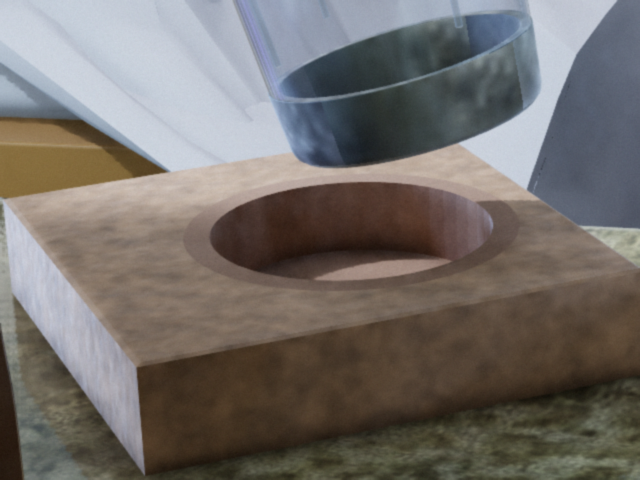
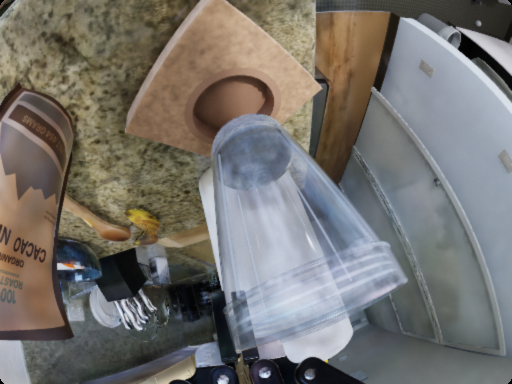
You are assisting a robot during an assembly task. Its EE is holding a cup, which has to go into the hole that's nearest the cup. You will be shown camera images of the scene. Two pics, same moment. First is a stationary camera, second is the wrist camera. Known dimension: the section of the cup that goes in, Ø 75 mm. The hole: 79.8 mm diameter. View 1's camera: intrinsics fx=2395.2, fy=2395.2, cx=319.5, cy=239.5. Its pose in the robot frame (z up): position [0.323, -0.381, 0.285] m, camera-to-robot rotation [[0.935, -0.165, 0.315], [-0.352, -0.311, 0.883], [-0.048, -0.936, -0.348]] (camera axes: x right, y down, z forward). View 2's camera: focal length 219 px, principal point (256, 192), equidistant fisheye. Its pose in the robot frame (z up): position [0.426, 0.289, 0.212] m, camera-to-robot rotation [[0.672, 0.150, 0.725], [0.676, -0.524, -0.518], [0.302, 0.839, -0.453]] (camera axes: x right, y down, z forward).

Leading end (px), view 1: (419, 125)
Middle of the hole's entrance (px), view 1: (350, 228)
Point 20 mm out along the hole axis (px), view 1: (347, 161)
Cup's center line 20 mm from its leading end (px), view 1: (399, 57)
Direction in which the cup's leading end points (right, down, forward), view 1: [0.27, 0.92, 0.27]
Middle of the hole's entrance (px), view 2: (234, 111)
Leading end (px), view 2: (249, 146)
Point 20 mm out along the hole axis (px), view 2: (240, 125)
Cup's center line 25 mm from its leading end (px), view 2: (256, 162)
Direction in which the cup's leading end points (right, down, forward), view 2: [-0.27, -0.71, 0.65]
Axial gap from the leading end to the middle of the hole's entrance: 30.6 mm
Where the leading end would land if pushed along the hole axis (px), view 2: (240, 124)
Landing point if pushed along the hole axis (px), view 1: (422, 229)

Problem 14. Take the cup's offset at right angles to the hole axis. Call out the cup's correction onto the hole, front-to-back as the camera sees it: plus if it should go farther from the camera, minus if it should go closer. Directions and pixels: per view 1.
+3.3 mm

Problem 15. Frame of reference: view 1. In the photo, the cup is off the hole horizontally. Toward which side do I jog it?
The left side

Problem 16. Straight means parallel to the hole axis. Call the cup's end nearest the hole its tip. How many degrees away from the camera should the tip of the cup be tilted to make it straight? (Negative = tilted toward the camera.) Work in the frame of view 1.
4°

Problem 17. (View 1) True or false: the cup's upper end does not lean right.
true

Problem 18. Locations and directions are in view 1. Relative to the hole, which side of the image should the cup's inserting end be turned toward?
Left
